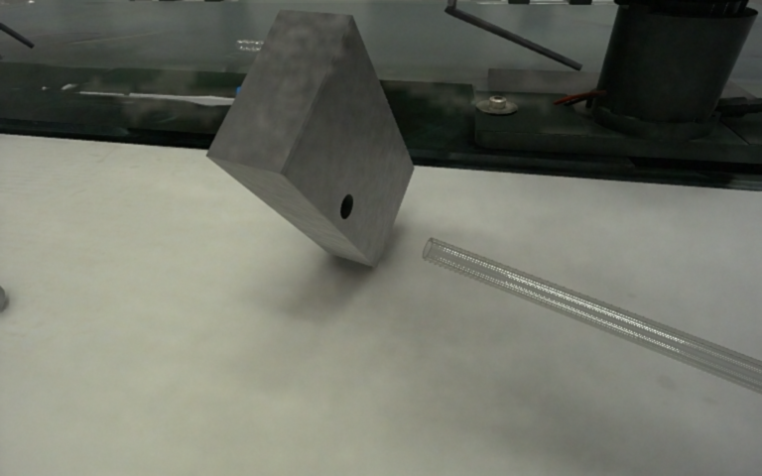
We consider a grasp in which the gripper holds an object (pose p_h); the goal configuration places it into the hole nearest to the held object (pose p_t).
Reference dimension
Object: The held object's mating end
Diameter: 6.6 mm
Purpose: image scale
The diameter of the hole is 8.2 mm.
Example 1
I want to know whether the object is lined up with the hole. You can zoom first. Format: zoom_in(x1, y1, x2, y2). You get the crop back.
zoom_in(210, 50, 540, 380)
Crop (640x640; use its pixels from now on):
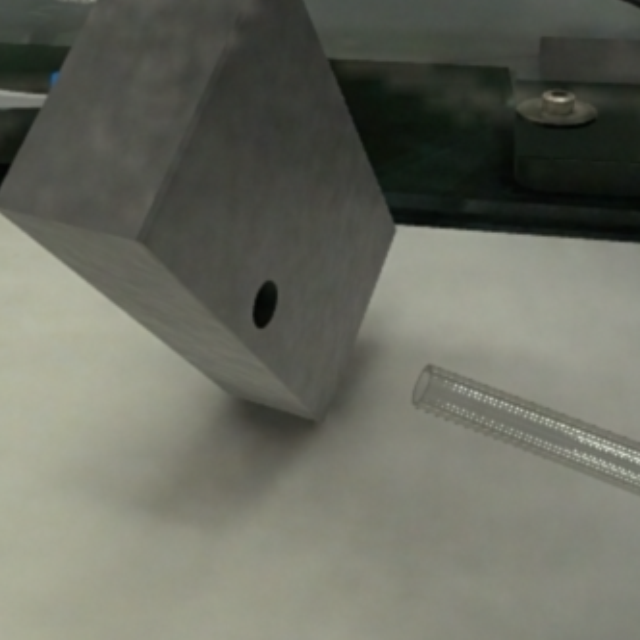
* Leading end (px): (422, 385)
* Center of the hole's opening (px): (265, 304)
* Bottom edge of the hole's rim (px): (258, 329)
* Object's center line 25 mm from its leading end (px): (593, 451)
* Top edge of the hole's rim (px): (271, 280)
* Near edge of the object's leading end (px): (415, 384)
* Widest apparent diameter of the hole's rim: 50 px
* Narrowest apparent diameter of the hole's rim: 22 px
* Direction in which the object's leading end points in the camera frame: [-0.86, -0.34, 0.38]
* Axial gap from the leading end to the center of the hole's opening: 30 mm
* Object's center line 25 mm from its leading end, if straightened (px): (599, 434)
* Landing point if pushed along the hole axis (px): (240, 335)
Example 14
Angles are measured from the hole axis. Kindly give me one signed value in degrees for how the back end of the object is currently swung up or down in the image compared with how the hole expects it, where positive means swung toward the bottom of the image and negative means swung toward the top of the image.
+5°
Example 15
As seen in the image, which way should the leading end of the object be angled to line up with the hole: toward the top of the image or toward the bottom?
bottom
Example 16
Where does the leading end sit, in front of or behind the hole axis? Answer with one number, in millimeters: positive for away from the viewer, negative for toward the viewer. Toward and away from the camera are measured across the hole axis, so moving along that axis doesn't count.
-6
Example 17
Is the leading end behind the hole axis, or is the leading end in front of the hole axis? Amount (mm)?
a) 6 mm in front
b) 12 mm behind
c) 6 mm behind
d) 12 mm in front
a
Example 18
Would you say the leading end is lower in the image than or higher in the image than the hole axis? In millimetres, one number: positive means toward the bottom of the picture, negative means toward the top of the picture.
+6
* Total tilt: 6°
